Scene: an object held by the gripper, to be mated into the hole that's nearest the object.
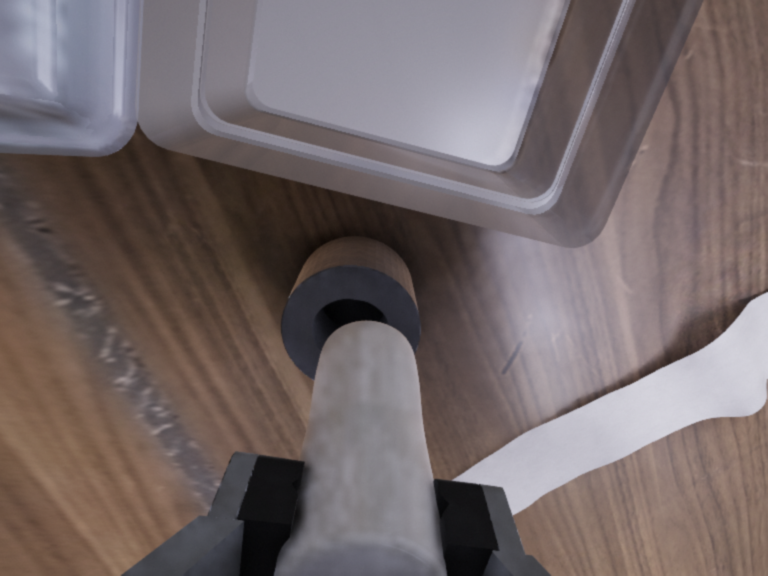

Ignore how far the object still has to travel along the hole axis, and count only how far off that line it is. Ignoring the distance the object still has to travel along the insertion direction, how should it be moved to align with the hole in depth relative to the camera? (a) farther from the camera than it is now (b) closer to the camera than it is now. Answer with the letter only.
a

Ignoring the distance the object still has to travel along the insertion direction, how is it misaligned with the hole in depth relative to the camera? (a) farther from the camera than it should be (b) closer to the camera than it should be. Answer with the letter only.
b

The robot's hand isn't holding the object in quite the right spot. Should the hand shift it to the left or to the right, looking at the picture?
It should shift it to the left.

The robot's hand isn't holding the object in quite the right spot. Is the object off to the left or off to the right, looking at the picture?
It's off to the right.

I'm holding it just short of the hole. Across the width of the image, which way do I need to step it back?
To the left.
